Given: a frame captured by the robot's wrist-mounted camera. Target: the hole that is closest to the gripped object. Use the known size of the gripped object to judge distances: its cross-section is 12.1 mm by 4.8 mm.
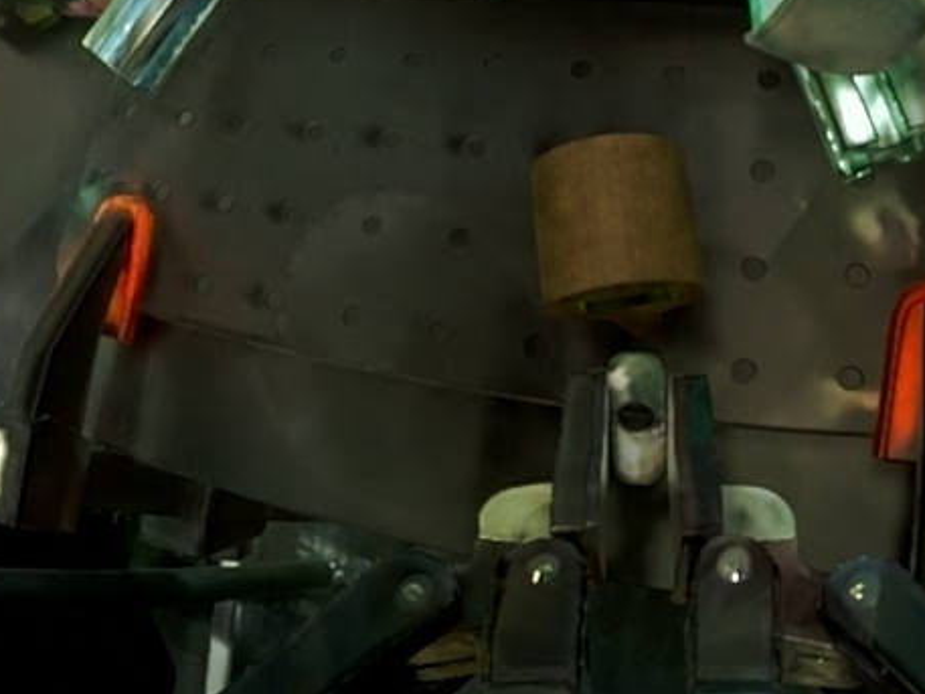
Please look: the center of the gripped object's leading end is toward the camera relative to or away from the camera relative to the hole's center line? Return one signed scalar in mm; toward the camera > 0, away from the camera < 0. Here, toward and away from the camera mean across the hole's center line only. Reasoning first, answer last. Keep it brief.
Leading end at [634, 352], hole at [625, 302]
Gap along the axis ≈ 9.7 mm
Pushed straight in, it lands at [628, 305]
Its miss has a component of 4.0 px away from the camera
Scale that way ≈ 1.09 px/mm
Offset = 4.0 / 1.09 = 3.7 mm
Answer: -3.7
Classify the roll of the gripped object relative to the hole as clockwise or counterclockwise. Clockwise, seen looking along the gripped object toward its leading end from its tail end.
Clockwise
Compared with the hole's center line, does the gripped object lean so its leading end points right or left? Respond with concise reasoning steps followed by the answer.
Leading end at [634, 352]
20 mm back along its center line: [637, 454]
If it were straight, that would be at [647, 453]
The difference has a component of 10.4 px left
At about 5.28 px/mm, that's 10.4 / 5.28 = 2.0 mm
Its tail end leans asin(2.0 / 20) = 6° that way, so its leading end points right
Answer: Right
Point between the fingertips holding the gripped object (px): [638, 404]
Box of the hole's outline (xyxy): [576, 289, 673, 313]
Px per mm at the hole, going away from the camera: 1.1
